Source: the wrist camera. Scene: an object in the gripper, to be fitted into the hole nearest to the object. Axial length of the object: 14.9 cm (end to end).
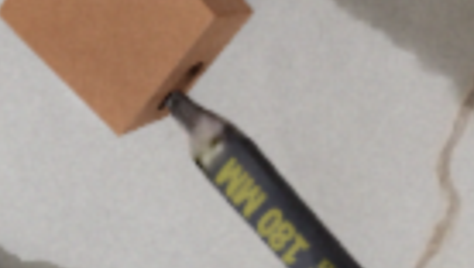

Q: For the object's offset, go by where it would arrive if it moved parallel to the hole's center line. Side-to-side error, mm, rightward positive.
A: -3.0 mm
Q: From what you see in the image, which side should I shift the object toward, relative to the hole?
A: The right
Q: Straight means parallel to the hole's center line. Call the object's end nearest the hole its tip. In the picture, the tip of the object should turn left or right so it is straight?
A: left
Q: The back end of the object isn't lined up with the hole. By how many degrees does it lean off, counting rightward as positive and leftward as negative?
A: -2.1°
